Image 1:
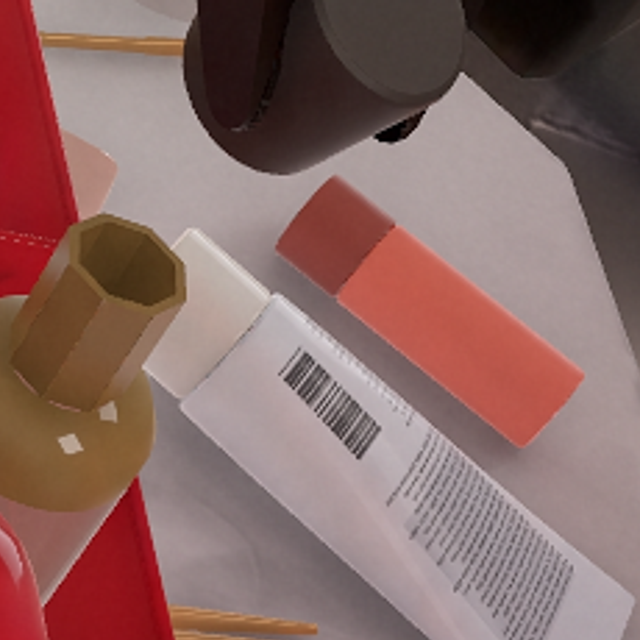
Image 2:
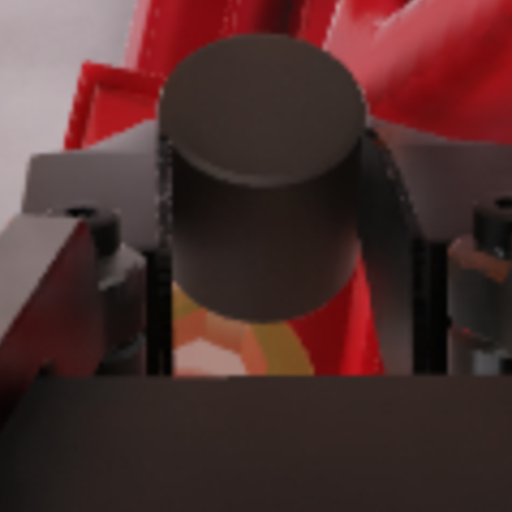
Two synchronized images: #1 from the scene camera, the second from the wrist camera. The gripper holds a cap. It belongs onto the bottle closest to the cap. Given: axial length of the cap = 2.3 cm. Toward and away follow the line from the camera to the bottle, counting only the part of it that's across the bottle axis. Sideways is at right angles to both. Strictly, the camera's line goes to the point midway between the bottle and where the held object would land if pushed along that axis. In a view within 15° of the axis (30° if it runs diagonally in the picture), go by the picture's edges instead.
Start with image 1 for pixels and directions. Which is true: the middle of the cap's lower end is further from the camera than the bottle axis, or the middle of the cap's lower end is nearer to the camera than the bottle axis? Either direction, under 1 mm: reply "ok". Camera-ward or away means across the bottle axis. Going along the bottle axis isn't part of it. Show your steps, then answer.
Leading end at x=256, y=86, bottle at x=128, y=262
Gap along the axis ≈ 36.7 mm
Pushed straight on, it lands at x=121, y=298
Its miss has a component of 33.8 px nearer to the camera
Scale that way ≈ 4.99 px/mm
Offset = 33.8 / 4.99 = 6.8 mm
=> Nearer
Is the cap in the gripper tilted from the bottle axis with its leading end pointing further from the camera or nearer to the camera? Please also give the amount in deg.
Further, 16°
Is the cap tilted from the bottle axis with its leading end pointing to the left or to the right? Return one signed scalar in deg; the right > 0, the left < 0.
-19
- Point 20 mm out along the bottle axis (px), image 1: x=197, y=152
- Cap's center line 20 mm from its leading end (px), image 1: x=373, y=17
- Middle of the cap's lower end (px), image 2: x=259, y=245
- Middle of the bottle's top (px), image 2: x=208, y=366
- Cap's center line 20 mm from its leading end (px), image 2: x=261, y=124
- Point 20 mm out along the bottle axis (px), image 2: x=218, y=332
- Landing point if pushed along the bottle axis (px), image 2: x=236, y=318
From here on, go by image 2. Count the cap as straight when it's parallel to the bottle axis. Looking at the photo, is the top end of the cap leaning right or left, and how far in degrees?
Left, 3°
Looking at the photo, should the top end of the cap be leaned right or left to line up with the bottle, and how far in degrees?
Right, 3°
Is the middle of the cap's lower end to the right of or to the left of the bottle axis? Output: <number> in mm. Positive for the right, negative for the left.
3.6
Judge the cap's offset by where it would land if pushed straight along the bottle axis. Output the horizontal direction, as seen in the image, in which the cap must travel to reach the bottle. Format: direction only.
left
